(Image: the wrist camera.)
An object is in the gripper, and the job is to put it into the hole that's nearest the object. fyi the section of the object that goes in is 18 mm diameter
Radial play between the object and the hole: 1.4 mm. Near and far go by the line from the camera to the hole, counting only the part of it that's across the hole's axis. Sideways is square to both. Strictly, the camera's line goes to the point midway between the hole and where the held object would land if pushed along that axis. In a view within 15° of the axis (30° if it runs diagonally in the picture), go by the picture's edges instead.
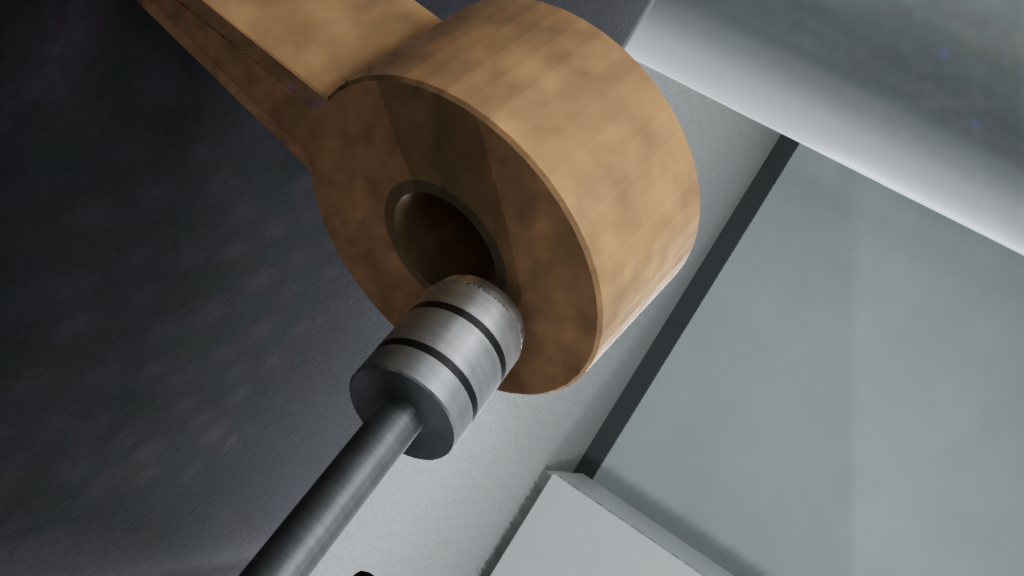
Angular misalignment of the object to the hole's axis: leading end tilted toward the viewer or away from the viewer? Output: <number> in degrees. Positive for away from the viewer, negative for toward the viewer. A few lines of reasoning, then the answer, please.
If it were straight, the object would be seen about 57° from end-on
It's seen about 50° from end-on
Its rear end leans 57 - 50 = 7° toward the viewer, so its leading end points away from the viewer
=> 7

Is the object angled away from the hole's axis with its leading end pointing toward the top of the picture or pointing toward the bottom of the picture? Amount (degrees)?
7° up

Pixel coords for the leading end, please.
(480, 314)

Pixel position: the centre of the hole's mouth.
(443, 248)

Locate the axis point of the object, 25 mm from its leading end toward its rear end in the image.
(397, 419)

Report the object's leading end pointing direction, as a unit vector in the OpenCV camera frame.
[0.45, -0.58, 0.68]

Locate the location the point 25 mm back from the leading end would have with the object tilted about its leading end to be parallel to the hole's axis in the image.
(374, 413)

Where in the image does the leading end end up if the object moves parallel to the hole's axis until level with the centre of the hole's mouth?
(490, 305)

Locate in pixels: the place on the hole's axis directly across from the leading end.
(433, 257)
